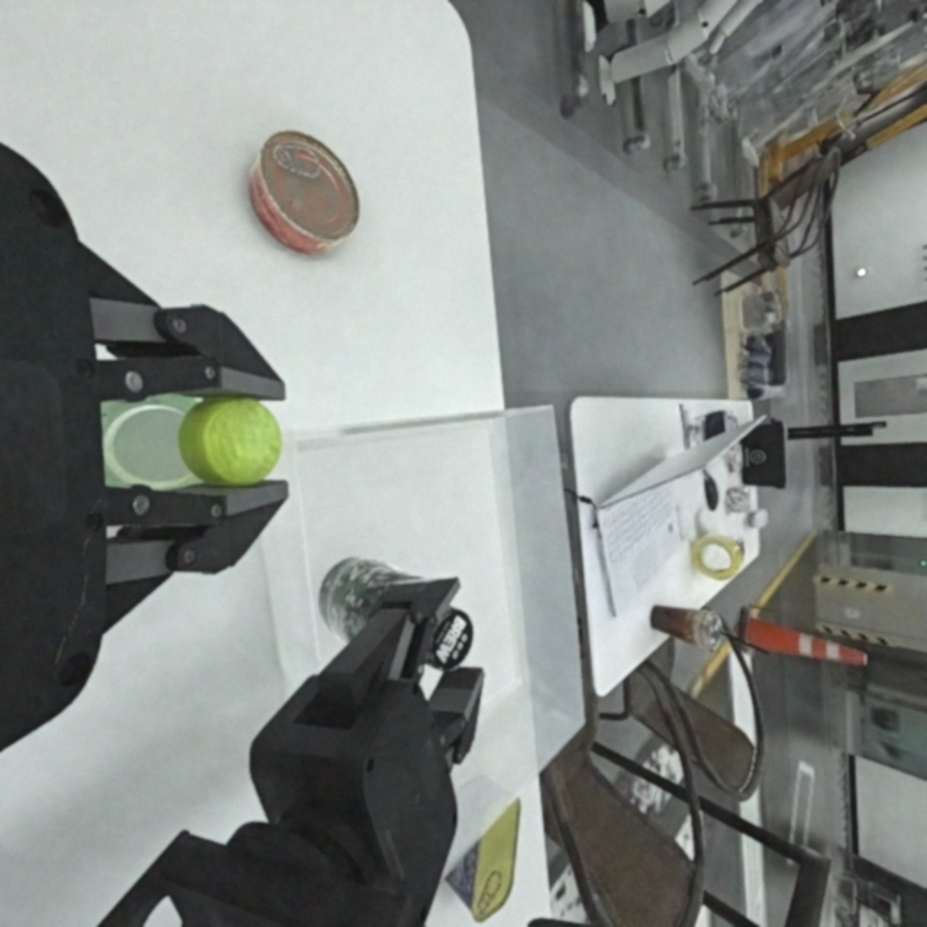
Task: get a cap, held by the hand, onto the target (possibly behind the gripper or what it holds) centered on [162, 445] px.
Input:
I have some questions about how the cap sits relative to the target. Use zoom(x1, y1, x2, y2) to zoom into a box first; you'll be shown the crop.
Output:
zoom(40, 310, 310, 580)
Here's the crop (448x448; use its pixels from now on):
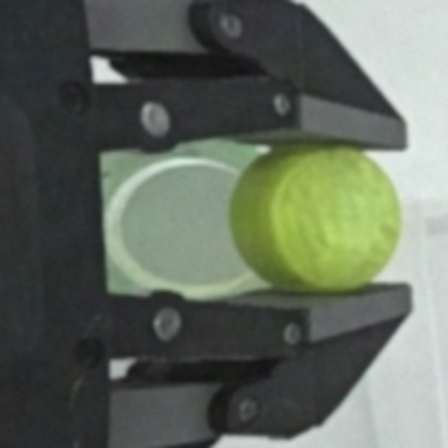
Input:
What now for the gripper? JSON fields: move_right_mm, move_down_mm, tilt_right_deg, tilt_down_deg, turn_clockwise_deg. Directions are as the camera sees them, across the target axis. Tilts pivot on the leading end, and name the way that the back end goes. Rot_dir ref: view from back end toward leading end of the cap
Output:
{"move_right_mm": -15.5, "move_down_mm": 1.0, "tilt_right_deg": -21, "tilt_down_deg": -1, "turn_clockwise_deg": 0}
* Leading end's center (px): (306, 218)
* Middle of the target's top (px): (202, 224)
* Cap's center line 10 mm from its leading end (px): (337, 218)
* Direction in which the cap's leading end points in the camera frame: [-0.89, -0.01, 0.45]
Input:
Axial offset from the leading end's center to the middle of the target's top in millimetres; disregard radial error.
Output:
Unclear from nearly end-on: roughly 9 to 28 mm. A side view would settle it.
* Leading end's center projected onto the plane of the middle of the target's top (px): (286, 223)
